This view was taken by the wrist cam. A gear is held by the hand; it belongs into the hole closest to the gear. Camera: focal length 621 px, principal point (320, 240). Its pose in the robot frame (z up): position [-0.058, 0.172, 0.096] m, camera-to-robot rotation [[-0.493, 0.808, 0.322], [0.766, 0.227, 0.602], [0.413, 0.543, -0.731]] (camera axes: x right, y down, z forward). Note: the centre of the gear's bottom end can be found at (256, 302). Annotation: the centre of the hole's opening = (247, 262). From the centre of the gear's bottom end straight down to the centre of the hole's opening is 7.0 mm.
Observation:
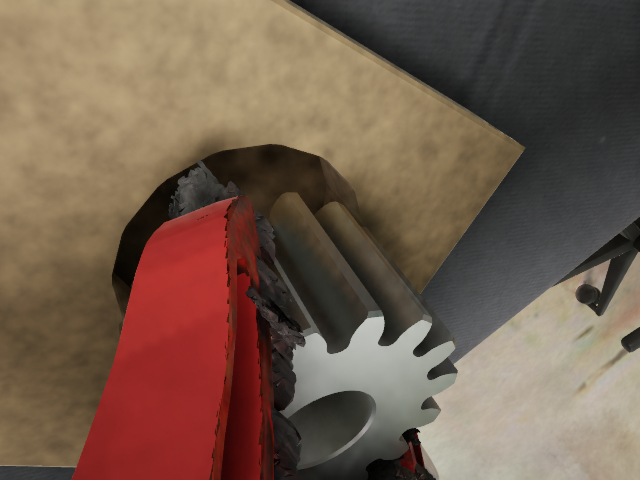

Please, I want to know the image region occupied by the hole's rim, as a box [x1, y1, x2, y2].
[112, 145, 361, 360]
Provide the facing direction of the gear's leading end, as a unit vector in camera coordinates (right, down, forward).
[-0.42, -0.60, 0.68]
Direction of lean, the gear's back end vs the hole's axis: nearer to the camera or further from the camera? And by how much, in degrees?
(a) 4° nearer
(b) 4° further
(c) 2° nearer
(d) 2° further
b
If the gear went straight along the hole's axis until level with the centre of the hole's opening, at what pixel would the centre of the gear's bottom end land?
(241, 276)
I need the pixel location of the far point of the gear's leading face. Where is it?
(294, 368)
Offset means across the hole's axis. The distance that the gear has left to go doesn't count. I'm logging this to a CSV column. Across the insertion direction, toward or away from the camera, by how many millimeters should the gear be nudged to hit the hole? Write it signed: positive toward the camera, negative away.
2.1
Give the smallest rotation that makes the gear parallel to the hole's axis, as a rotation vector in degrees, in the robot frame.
[3, -3, 0]
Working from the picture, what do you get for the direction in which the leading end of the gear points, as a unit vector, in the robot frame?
[-0.06, -0.05, -1.00]
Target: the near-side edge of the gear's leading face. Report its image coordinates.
(204, 212)
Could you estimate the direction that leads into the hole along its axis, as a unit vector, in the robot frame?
[0.00, 0.00, -1.00]
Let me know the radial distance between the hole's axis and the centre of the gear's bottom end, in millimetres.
2.8
